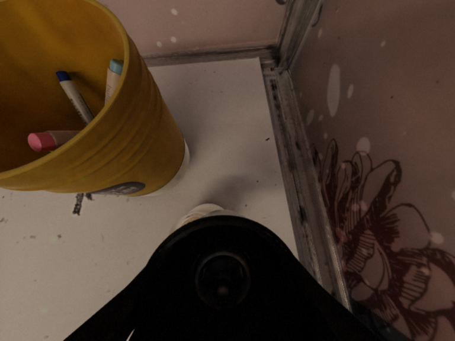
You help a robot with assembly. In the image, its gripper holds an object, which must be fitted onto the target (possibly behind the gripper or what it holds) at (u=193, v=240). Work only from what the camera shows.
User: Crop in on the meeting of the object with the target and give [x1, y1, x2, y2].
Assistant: [140, 151, 330, 341]
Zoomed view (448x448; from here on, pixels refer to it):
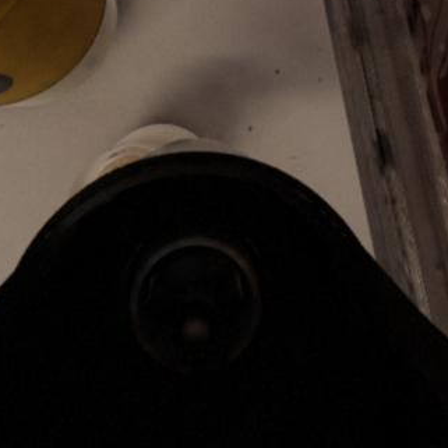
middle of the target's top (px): x=127, y=211
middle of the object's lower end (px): x=195, y=215
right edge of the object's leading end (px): x=271, y=214
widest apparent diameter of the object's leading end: 158 px
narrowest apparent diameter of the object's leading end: 152 px
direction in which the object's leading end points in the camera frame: [-0.03, 0.06, 1.00]
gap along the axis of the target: 5.2 mm
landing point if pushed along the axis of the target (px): x=196, y=212
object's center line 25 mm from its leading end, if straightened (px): x=191, y=236

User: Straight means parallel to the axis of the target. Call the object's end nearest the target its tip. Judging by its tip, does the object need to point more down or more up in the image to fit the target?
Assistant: down

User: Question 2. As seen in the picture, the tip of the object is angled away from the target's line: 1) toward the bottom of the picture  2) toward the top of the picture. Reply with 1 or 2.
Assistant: 2

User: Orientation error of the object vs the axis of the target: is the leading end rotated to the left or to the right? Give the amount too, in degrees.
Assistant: 2° left
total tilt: 11°
